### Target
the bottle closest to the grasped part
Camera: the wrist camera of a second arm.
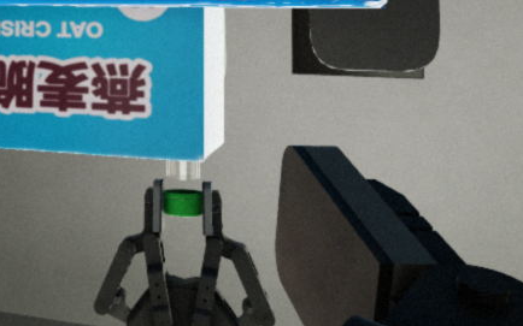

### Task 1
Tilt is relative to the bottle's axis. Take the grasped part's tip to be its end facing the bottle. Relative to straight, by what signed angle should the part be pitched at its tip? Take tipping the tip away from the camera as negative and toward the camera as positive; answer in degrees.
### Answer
+4°
